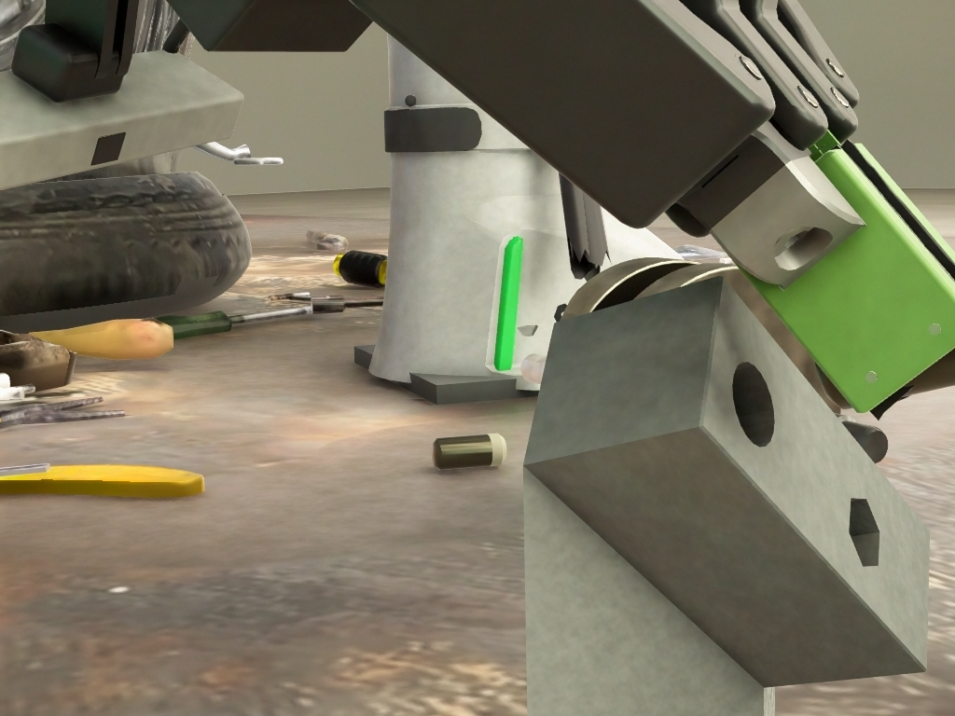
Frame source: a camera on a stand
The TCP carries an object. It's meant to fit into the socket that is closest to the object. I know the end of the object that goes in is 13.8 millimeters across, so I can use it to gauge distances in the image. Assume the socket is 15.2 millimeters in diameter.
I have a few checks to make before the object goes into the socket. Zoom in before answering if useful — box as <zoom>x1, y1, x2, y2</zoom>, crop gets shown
<zoom>640, 280, 930, 570</zoom>
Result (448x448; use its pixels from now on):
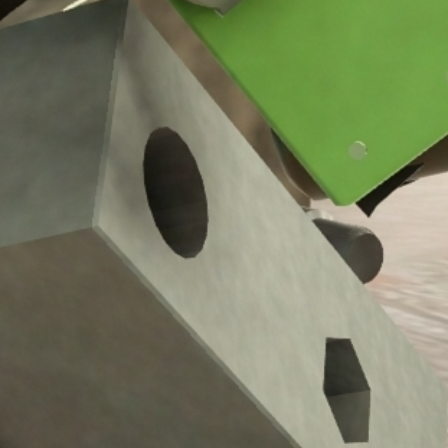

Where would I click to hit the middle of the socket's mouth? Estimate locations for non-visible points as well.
(176, 192)

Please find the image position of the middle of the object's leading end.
(285, 140)

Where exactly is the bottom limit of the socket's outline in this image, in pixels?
(192, 258)

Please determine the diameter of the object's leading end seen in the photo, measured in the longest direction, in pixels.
127 px

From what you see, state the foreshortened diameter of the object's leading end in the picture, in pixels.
32 px

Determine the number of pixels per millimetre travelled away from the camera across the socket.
3.8

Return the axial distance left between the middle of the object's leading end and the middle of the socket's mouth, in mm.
18.1 mm

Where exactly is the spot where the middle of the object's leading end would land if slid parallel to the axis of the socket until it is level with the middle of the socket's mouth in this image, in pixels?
(134, 175)

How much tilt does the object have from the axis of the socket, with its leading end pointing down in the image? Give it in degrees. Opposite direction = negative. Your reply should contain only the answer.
+0.3

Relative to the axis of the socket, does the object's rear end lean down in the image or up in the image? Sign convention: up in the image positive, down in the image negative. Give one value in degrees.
+0.3

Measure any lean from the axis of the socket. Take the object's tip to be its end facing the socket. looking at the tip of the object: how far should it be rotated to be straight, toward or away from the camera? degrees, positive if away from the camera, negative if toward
+8.3°

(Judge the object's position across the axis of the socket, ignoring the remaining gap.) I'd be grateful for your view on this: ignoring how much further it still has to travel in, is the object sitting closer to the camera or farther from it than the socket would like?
closer
